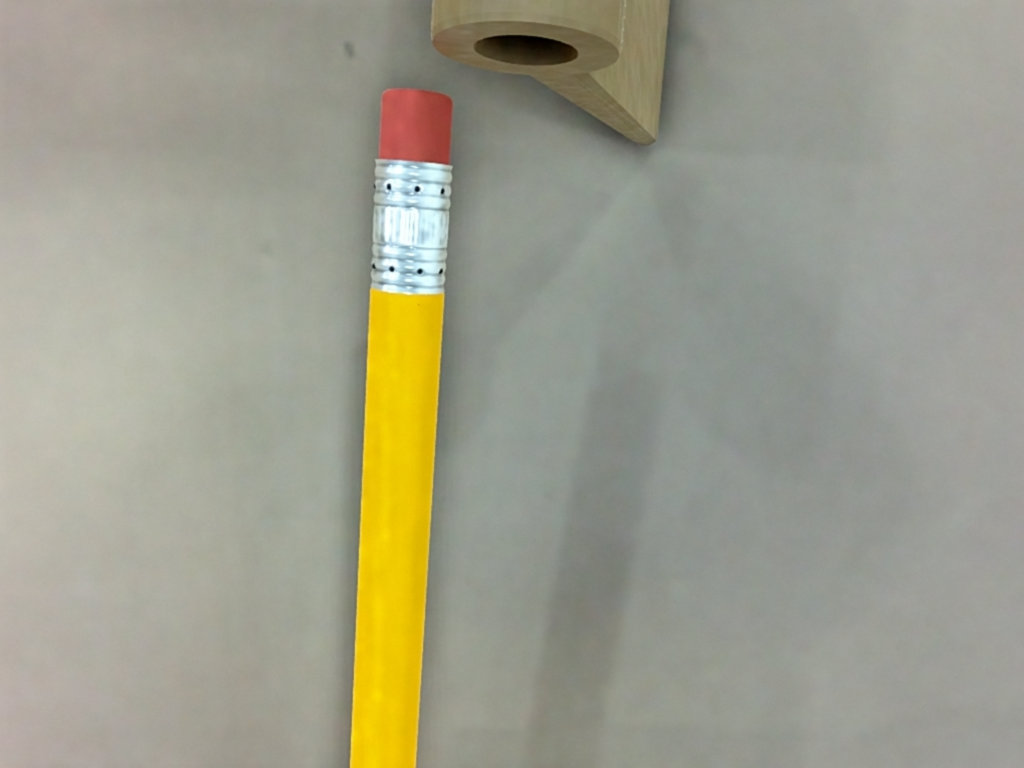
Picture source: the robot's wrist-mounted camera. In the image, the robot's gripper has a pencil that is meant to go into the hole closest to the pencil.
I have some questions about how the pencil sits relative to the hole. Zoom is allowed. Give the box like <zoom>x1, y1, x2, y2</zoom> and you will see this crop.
<zoom>190, 0, 740, 550</zoom>
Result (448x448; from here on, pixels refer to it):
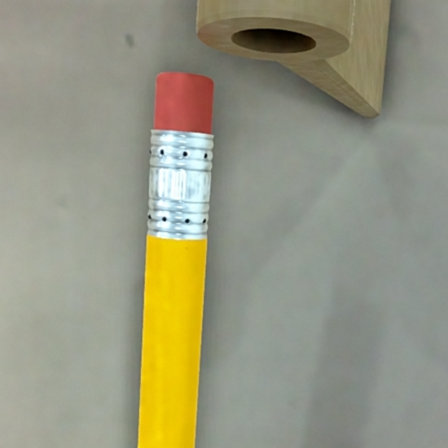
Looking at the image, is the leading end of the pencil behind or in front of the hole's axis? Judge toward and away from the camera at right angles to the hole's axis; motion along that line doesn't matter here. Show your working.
Leading end at [185, 75], hole at [273, 41]
Gap along the axis ≈ 2.5 mm
Pushed straight in, it lands at [186, 53]
Its miss has a component of 19.6 px away from the viewer
Scale that way ≈ 2.44 px/mm
Offset = 19.6 / 2.44 = 8.0 mm
Answer: Behind
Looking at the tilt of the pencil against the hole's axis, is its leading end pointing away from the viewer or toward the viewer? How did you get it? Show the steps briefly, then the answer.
If it were straight, the pencil would be seen about 78° from end-on
It's seen about 83° from end-on
Its rear end leans 83 - 78 = 5° away from the viewer, so its leading end points toward the viewer
Answer: Toward
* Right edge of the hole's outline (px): [316, 45]
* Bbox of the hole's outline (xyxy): [230, 28, 316, 53]
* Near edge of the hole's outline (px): [277, 29]
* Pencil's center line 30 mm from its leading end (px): [172, 329]
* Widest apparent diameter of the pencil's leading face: 58 px
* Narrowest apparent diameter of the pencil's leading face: 7 px
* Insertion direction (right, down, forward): [0.07, -0.99, -0.13]
